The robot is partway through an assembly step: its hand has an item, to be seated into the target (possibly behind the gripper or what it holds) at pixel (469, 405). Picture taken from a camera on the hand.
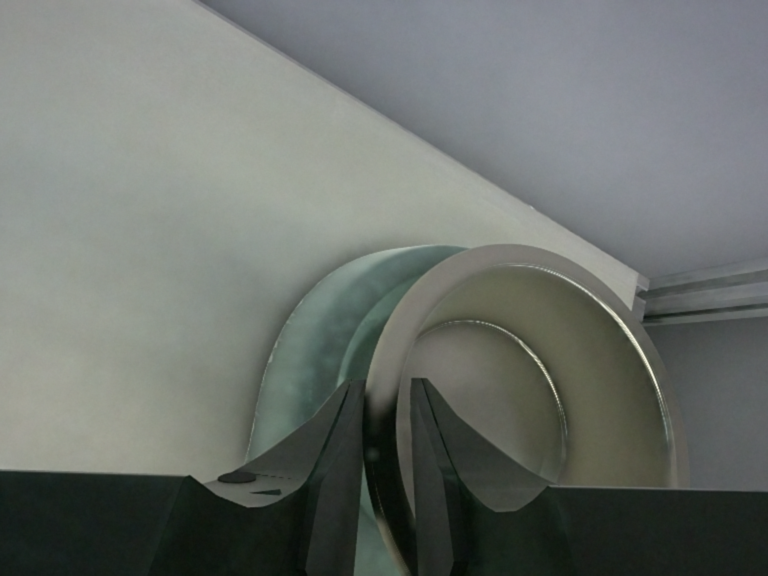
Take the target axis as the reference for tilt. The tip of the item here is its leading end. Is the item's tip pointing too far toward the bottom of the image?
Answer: Yes
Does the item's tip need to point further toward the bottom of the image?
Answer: No
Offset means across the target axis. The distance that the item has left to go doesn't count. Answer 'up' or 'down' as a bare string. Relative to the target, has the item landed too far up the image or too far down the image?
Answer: down
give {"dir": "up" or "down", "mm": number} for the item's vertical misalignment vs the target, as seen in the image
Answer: {"dir": "down", "mm": 8.7}
